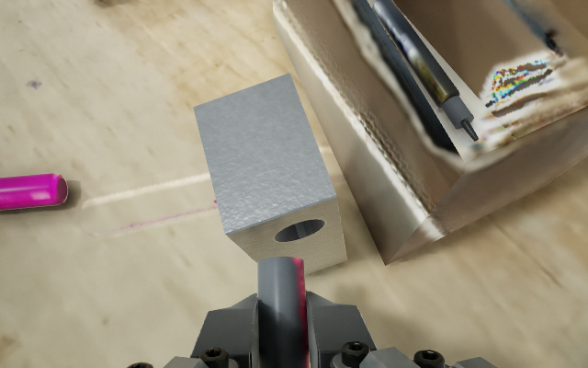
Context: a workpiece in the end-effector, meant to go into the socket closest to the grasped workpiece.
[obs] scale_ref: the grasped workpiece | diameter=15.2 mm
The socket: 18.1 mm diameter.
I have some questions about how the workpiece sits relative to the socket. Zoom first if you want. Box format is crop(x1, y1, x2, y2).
crop(130, 128, 370, 368)
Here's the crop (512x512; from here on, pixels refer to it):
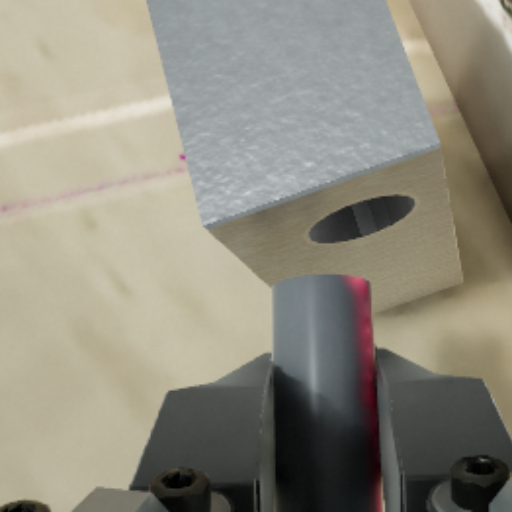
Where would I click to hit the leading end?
(321, 287)
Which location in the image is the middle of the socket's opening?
(362, 220)
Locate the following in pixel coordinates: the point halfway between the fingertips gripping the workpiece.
(322, 357)
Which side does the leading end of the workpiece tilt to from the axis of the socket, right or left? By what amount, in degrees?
Right, 14.6°
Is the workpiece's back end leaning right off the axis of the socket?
No
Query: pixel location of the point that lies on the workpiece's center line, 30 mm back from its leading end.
(328, 499)
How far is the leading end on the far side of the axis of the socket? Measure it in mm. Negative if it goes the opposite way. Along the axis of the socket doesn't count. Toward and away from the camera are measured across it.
-3.8
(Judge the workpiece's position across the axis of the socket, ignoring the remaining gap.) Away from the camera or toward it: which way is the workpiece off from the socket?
toward
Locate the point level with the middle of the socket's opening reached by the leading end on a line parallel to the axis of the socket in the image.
(304, 230)
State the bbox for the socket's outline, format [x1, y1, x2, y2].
[308, 195, 415, 243]
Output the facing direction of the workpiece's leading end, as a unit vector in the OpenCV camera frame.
[-0.04, -0.91, 0.41]
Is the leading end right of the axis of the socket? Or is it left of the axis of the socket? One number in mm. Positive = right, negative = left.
-9.3
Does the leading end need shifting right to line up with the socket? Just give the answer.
Yes
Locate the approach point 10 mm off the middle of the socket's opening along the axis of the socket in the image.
(381, 277)
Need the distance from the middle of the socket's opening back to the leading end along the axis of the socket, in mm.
9.4 mm
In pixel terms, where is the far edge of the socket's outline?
(365, 236)
